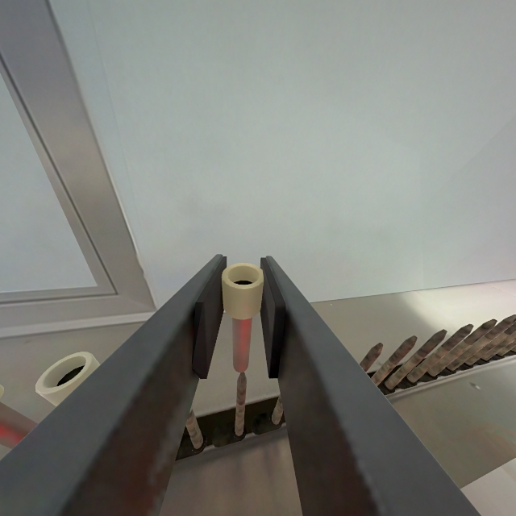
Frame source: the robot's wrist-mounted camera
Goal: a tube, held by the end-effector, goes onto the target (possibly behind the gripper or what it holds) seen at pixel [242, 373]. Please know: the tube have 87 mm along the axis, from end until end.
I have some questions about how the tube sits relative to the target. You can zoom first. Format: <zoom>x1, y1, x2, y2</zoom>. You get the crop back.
<zoom>190, 320, 290, 420</zoom>
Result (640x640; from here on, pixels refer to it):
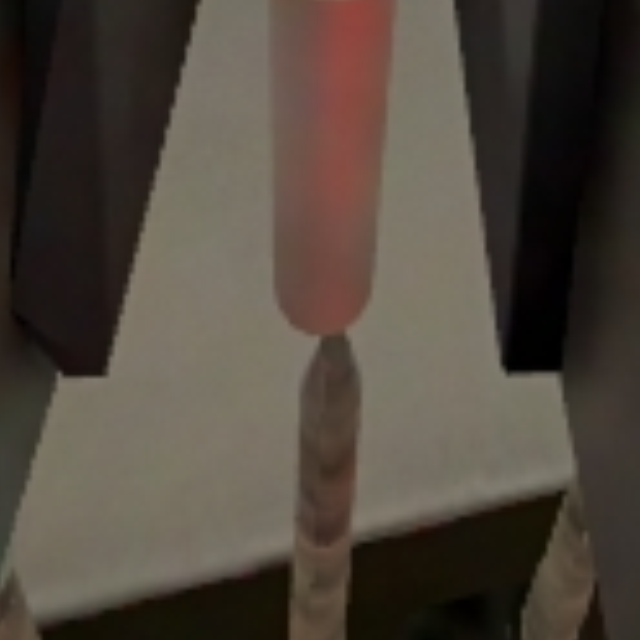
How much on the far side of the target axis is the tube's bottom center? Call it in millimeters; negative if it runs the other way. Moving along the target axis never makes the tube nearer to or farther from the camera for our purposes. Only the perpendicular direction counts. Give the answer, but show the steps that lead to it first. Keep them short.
Bottom at [324, 278], target at [334, 344]
Gap along the axis ≈ 22.3 mm
Pushed straight on, it lands at [319, 370]
Its miss has a component of 26.0 px closer to the camera
Scale that way ≈ 8.67 px/mm
Offset = 26.0 / 8.67 = 3.0 mm
Final answer: -3.0
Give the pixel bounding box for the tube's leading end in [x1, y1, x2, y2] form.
[273, 227, 373, 335]
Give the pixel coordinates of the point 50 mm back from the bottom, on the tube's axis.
[332, 11]
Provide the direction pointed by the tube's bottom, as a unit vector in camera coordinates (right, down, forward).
[-0.07, 0.86, 0.50]
